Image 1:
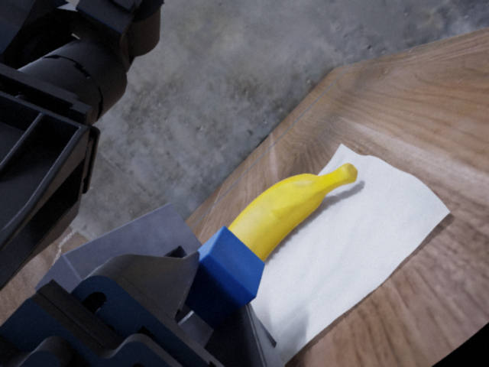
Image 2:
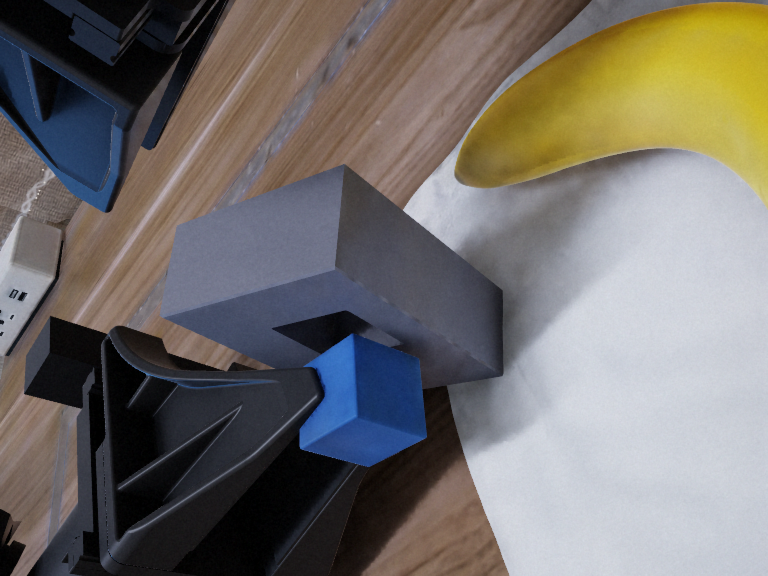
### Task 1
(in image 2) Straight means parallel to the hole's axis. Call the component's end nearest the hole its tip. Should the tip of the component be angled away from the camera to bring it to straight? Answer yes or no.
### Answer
no
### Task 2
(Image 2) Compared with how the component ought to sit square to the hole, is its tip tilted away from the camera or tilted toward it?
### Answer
Away from the camera
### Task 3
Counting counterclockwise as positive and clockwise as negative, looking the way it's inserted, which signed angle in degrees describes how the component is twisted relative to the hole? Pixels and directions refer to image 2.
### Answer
13.9°
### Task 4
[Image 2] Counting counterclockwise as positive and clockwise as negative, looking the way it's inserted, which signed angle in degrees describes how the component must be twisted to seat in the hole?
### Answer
-13.9°
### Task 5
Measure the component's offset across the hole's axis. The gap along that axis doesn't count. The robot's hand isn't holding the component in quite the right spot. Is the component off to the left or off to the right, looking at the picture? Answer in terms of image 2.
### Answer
It's off to the right.
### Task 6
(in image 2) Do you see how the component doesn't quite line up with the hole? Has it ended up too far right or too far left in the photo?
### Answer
It's ended up too far right.
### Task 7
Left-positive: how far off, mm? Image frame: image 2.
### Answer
-6.8 mm
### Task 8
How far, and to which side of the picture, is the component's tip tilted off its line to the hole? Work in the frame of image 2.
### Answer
6.2° to the left
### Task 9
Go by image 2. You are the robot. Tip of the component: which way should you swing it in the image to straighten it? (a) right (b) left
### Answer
a
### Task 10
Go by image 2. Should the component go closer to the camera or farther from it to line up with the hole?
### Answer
Closer
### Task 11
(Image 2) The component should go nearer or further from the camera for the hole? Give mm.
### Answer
Nearer, 6.2 mm.
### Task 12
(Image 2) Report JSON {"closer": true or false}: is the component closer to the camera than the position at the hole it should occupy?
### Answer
{"closer": false}
